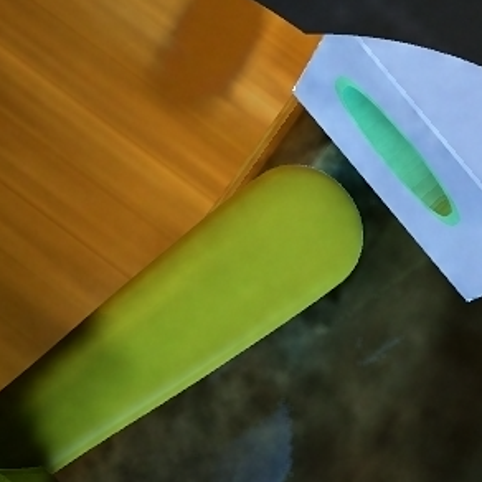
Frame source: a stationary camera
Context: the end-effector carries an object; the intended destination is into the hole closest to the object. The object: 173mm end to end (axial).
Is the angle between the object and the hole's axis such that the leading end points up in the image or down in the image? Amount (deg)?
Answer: Down, 3 deg
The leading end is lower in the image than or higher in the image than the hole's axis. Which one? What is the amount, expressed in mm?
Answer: Lower, 0.3 mm
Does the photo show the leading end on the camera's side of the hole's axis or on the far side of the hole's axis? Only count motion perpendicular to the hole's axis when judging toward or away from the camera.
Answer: Far side
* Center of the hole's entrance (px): (396, 151)
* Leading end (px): (347, 193)
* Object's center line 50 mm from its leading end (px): (103, 373)
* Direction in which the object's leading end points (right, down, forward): [0.73, -0.55, 0.40]
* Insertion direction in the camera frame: [0.70, -0.59, 0.40]
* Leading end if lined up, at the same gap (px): (350, 189)
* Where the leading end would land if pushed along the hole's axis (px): (392, 157)
